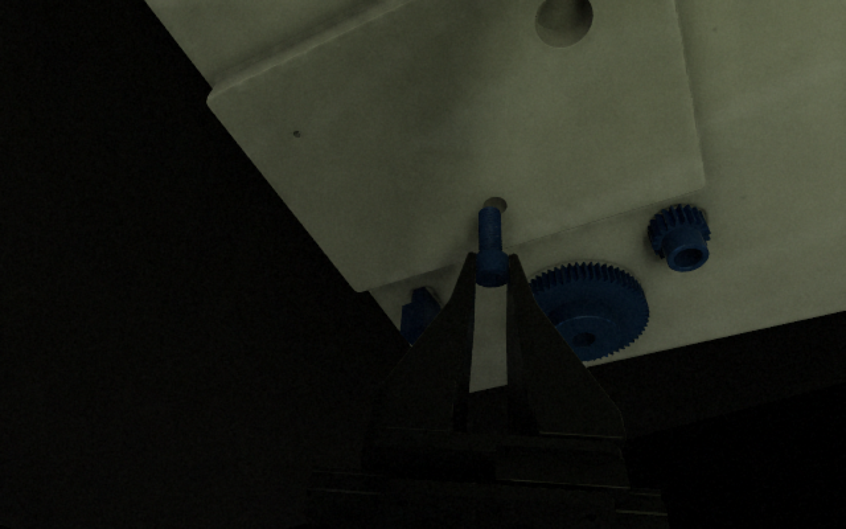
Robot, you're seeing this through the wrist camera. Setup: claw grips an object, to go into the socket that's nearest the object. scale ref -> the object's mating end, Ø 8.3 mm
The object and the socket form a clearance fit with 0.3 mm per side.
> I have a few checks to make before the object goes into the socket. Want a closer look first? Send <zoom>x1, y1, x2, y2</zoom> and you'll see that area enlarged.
<zoom>390, 130, 540, 280</zoom>
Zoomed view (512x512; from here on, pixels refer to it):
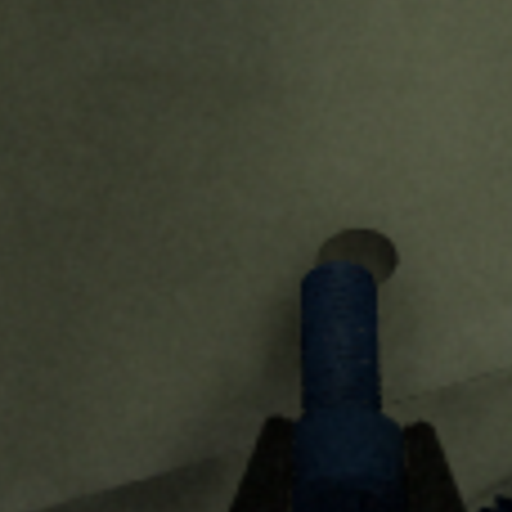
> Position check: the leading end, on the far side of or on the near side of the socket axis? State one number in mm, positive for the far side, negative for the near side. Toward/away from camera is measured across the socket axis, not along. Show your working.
Leading end at (338, 284), socket at (357, 261)
Gap along the axis ≈ 10.1 mm
Pushed straight in, it lands at (335, 227)
Its miss has a component of 35.5 px to the near side
Scale that way ≈ 6.98 px/mm
Offset = 35.5 / 6.98 = 5.1 mm
Answer: -5.1
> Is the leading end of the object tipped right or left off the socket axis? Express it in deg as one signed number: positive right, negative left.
1
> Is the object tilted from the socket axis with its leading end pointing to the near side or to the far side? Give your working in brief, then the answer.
Leading end at (338, 284)
20 mm back along its center line: (344, 439)
If it were straight, that would be at (345, 410)
The difference has a component of 32.6 px to the far side
At about 7.1 px/mm, that's 32.6 / 7.1 = 4.6 mm
Its tail end leans asin(4.6 / 20) = 13° that way, so its leading end points to the near side
Answer: Near side
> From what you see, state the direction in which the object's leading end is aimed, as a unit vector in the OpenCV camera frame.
[0.03, -0.85, 0.53]
